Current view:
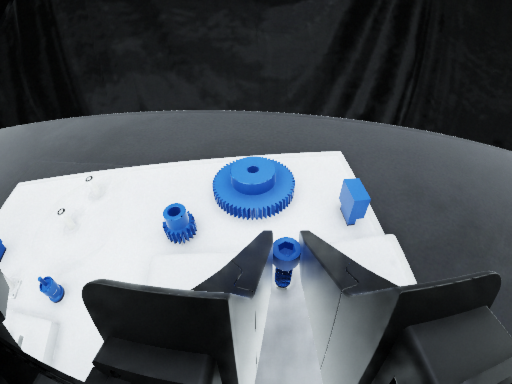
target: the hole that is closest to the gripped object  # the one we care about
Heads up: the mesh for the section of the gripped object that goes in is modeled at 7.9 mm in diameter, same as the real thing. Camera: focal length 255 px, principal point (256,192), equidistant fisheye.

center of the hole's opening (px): (282,282)
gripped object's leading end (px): (282,280)
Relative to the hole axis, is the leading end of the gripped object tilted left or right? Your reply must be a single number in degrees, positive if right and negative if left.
0
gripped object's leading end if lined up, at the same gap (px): (283,277)
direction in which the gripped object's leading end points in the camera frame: [0.02, 0.75, 0.66]
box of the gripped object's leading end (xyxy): [274, 274, 290, 287]
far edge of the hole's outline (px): (283,274)
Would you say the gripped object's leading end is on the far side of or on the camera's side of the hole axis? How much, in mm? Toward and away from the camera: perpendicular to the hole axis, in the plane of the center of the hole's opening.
2.1 mm to the camera's side
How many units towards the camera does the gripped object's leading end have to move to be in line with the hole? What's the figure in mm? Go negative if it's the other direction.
-2.1
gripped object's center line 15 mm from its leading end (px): (284,264)
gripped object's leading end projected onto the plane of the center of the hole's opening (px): (281,285)
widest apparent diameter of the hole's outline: 17 px
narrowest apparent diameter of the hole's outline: 15 px
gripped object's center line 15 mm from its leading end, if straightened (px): (284,265)
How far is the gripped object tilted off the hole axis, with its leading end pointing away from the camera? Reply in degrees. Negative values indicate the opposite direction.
-1
